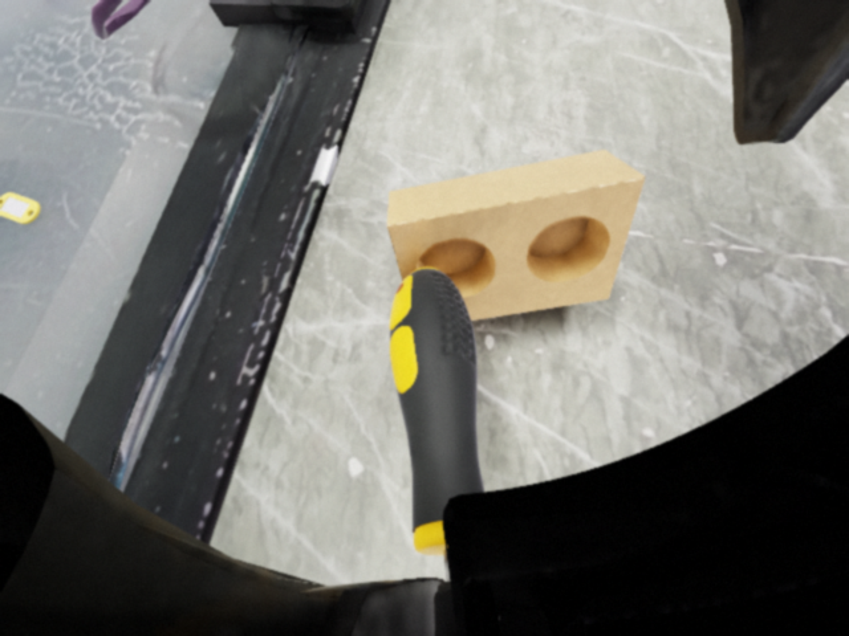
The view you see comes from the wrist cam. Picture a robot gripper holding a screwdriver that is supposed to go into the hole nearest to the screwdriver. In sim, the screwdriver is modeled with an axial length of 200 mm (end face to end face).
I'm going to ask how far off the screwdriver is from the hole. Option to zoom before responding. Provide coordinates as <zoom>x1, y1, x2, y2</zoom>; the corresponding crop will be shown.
<zoom>250, 190, 610, 550</zoom>
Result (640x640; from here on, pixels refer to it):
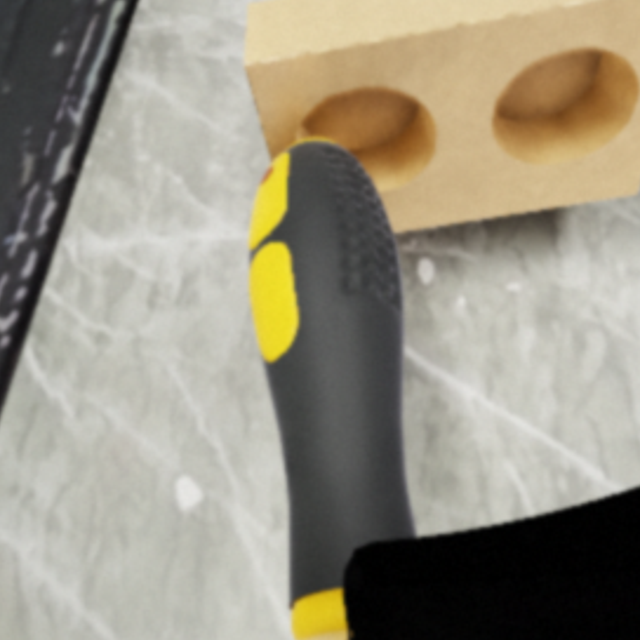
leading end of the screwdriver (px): (313, 161)
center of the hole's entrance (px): (366, 144)
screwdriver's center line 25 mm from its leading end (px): (320, 230)
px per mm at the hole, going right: 3.9
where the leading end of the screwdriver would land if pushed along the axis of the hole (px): (312, 154)
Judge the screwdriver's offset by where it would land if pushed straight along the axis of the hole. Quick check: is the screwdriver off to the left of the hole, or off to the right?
It's off to the left.
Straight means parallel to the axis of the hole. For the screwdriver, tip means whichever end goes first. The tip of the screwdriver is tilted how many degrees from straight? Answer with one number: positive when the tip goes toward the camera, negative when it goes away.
+2°
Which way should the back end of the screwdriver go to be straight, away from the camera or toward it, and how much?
Toward the camera, 2 degrees.
